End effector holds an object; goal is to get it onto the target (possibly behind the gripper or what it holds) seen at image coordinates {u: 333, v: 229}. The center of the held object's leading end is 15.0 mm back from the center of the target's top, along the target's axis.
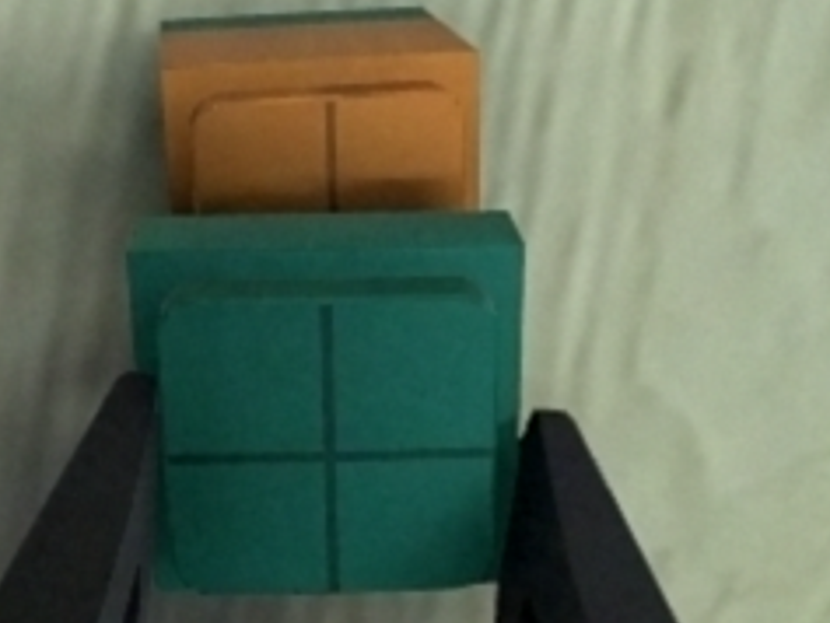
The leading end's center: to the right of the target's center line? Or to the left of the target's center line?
left

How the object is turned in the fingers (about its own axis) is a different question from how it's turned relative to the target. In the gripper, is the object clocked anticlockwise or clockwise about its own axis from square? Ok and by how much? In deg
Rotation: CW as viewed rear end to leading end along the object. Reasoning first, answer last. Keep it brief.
Across its leading end, its midline runs from (152, 386) to (505, 378)
Square in the fingers, that would run from (152, 365) to (503, 398)
So it's rolled about 7° anticlockwise
Answer: anticlockwise, 7°

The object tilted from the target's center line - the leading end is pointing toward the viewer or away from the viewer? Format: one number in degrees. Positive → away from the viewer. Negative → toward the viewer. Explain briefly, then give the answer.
If it were straight, the object would be seen about 27° from end-on
It's seen about 24° from end-on
Its rear end leans 27 - 24 = 3° toward the viewer, so its leading end points away from the viewer
Answer: 3

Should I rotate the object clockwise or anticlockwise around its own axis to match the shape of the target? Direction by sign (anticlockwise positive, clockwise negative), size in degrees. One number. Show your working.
Across its leading end, its midline runs from (152, 386) to (505, 378)
Matched to the target, that would run from (152, 388) to (505, 376)
So it's rolled about 1° clockwise
Answer: 1

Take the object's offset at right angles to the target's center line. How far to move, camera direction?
8.1 mm toward the camera.

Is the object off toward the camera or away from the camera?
away from the camera

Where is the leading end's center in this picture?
(328, 383)

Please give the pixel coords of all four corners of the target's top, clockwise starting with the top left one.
(187, 103), (468, 87), (467, 343), (205, 365)

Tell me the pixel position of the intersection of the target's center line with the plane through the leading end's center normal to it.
(357, 285)

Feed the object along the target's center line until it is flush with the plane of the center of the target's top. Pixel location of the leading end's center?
(309, 318)
